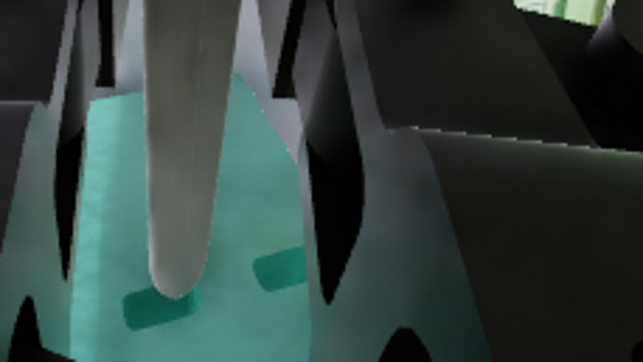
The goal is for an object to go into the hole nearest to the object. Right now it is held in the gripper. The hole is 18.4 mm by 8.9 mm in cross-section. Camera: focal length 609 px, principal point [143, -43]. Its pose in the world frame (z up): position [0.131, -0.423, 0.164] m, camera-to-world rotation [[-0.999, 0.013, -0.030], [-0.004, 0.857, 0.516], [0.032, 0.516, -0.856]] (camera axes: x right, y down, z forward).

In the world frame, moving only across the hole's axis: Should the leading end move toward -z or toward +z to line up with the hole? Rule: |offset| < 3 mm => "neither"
-z

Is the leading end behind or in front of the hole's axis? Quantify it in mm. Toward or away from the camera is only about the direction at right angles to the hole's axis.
5 mm in front

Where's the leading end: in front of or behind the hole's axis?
In front

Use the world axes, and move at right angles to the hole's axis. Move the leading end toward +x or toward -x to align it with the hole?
+x

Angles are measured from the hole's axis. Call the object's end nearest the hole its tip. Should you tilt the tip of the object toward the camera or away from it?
away

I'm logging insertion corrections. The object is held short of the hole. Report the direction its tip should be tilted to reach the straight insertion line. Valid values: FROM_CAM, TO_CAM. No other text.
FROM_CAM

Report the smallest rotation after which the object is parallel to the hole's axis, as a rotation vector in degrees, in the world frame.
[-2, 0, 0]

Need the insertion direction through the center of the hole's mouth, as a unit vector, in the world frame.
[0.00, 1.00, 0.00]

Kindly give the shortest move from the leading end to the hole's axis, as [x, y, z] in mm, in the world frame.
[2.7, 0.0, -4.8]

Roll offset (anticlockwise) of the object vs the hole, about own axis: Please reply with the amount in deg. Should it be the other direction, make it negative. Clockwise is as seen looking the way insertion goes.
3
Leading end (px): [176, 292]
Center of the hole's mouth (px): [161, 303]
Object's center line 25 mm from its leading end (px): [180, 214]
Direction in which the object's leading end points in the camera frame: [0.00, 0.88, 0.48]
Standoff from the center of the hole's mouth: 13 mm
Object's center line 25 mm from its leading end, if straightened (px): [180, 218]
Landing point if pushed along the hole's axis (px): [174, 324]
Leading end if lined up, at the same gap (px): [163, 271]
